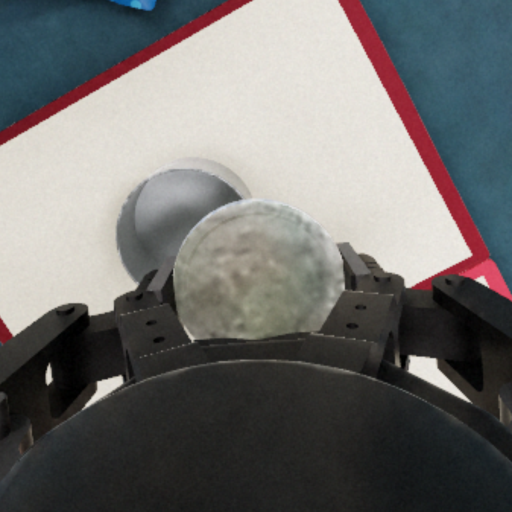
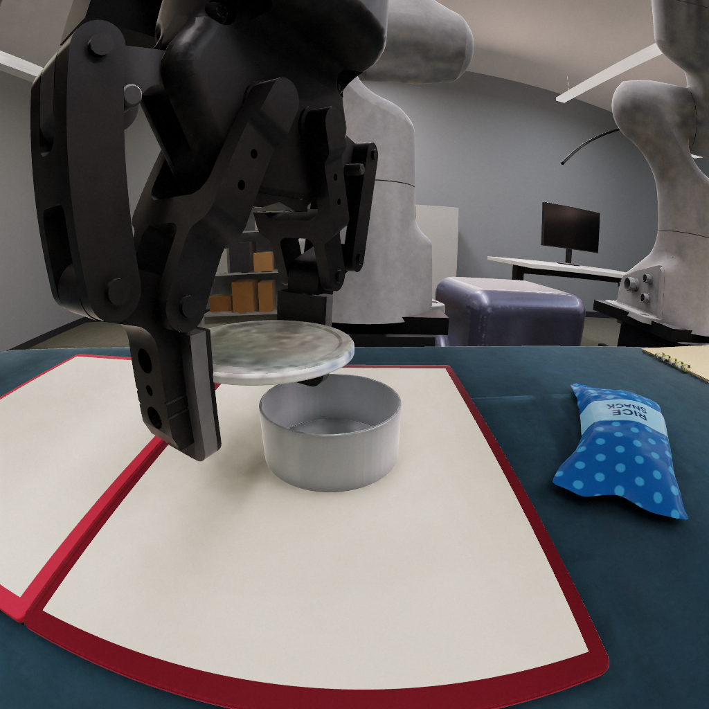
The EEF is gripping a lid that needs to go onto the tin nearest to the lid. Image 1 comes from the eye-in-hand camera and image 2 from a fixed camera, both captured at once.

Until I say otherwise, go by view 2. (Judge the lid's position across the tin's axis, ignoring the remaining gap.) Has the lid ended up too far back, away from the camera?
No

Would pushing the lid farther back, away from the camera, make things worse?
No
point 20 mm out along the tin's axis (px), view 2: [329, 351]
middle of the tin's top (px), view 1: [186, 238]

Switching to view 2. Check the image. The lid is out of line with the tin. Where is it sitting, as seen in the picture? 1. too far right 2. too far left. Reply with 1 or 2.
2

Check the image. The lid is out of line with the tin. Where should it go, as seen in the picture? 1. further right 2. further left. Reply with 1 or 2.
1
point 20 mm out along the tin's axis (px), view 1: [178, 257]
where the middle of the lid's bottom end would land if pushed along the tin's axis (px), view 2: [271, 423]
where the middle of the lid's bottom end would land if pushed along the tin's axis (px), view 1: [257, 252]

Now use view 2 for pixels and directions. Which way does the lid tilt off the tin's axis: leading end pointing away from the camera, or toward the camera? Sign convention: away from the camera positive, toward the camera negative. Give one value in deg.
0.7
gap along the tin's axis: 27 mm
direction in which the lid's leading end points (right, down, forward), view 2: [-0.03, 0.95, 0.32]
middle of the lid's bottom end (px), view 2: [264, 350]
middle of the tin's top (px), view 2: [330, 398]
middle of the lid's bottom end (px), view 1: [258, 282]
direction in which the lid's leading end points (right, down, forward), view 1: [0.02, -0.11, 0.99]
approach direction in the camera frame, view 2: [0.00, 0.95, 0.31]

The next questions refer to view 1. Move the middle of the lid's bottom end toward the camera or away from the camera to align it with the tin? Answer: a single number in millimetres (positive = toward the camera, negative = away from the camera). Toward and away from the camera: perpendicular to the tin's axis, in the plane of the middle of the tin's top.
1

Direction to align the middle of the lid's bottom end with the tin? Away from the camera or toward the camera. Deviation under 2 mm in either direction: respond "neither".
neither

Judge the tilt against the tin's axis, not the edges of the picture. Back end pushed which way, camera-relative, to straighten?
Away from the camera.

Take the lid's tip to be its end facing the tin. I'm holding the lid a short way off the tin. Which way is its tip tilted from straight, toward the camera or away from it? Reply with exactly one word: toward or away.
away

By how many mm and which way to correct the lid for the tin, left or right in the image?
29 mm left
